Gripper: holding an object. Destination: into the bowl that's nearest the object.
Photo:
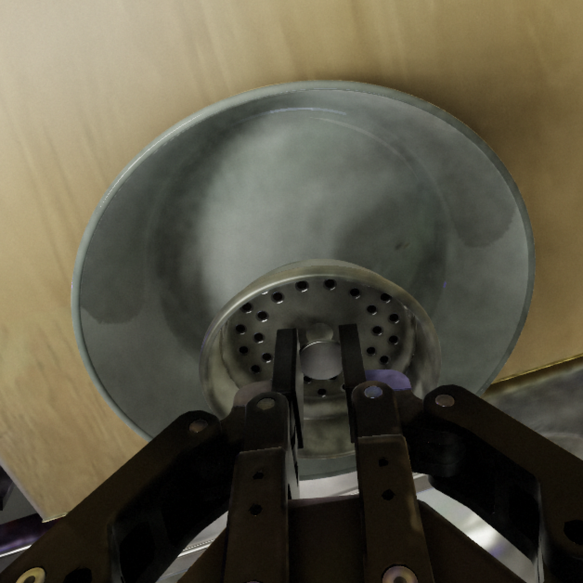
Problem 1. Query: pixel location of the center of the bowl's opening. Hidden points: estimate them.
(320, 320)

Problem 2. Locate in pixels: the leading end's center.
(318, 332)

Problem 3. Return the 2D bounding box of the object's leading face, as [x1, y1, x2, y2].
[230, 256, 404, 397]

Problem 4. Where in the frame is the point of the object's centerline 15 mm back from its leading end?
(319, 359)

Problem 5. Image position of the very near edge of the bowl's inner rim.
(256, 98)

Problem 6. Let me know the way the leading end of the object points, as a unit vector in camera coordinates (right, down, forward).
[-0.05, -0.46, 0.88]

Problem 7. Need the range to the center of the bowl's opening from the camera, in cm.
20.3 cm

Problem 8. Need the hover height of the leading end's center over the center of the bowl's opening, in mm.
6.1

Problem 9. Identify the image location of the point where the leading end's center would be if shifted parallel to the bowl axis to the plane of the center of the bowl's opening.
(315, 323)

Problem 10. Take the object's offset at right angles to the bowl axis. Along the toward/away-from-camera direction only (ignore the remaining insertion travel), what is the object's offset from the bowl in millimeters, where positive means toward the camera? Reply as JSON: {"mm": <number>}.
{"mm": -0.8}

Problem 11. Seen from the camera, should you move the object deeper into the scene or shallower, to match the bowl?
Shallower

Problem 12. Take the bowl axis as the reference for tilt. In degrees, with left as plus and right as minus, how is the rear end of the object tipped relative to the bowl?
+7°

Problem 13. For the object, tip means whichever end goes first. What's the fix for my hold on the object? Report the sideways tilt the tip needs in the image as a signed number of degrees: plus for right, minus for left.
-7°

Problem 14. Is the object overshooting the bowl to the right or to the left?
left

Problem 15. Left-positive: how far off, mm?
2.2 mm
